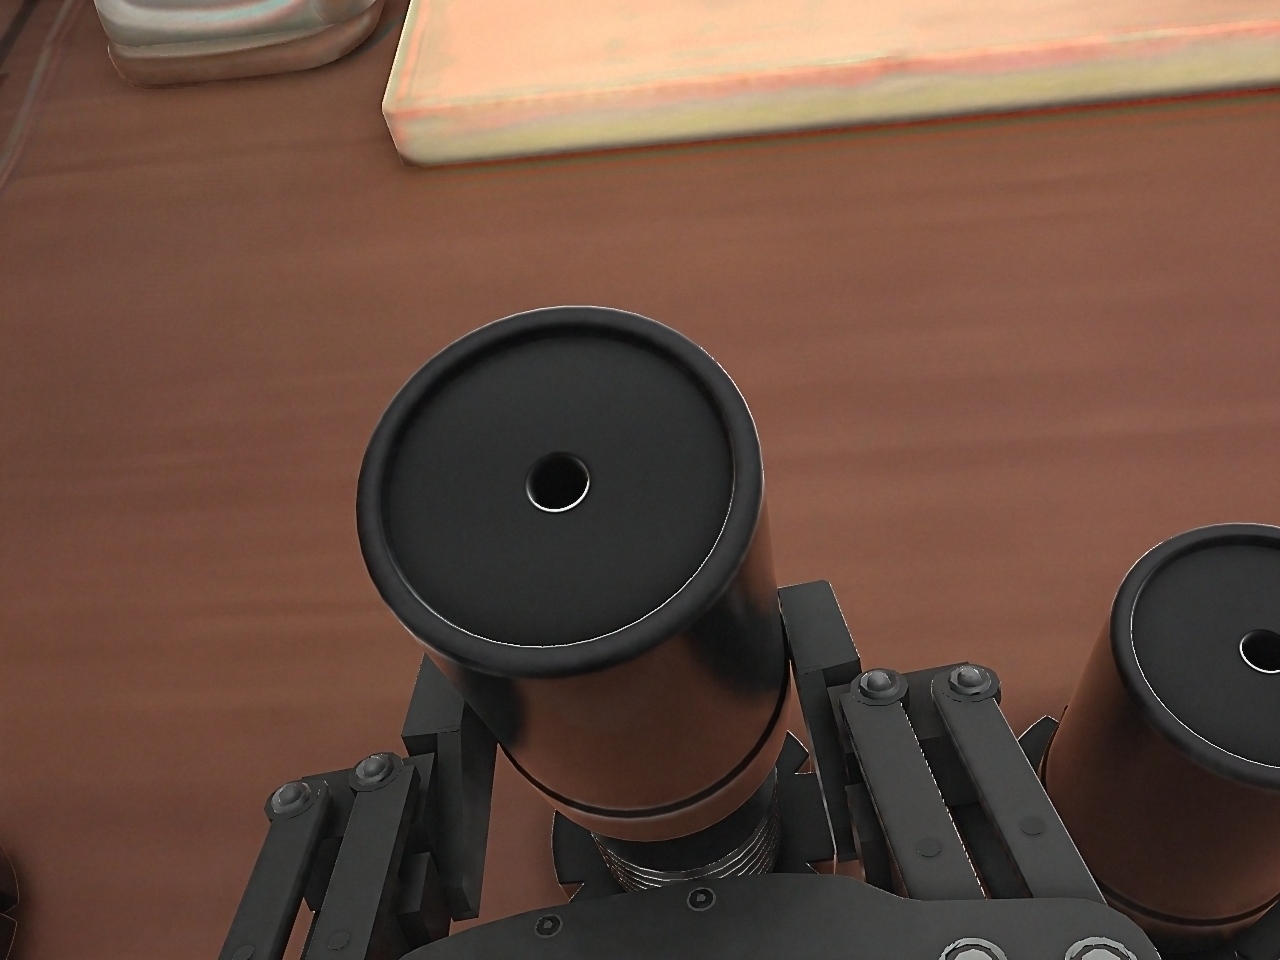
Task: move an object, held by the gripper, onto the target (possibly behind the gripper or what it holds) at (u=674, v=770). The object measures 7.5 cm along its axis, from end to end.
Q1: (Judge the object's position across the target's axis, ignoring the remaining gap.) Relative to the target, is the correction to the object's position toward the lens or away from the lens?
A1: Away from the lens

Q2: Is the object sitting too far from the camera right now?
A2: No

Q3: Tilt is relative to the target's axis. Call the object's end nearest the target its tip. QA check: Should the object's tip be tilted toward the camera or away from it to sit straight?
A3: The tip should be tilted 8° toward the camera.
